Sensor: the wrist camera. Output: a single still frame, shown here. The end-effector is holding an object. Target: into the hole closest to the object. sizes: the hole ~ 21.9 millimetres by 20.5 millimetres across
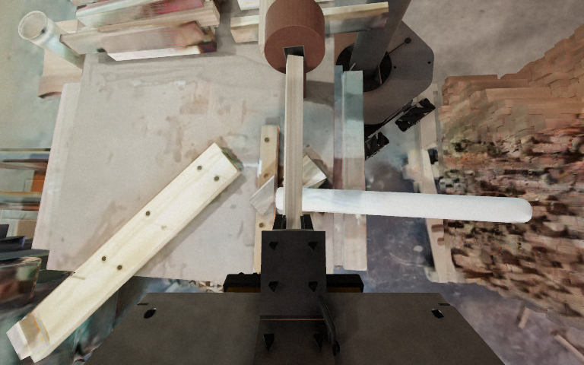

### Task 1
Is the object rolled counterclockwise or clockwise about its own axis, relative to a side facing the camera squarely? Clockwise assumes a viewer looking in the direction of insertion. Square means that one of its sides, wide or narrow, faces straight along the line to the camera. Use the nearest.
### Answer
clockwise
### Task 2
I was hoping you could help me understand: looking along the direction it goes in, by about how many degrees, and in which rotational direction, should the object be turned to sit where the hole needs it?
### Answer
18° counterclockwise
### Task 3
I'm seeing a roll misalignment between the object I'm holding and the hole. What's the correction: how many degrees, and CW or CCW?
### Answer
18° CCW
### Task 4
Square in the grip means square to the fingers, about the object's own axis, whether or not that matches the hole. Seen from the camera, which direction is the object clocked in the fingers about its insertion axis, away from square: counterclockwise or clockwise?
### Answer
clockwise
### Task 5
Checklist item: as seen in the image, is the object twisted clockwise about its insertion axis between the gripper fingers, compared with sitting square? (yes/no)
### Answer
Yes
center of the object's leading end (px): [294, 60]
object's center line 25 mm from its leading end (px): [294, 80]
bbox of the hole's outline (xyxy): [283, 45, 304, 61]
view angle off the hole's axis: 48°
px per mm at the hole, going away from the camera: 0.7
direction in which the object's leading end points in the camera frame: [0.02, -0.99, 0.12]
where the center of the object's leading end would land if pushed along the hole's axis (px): [294, 54]
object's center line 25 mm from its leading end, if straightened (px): [294, 80]
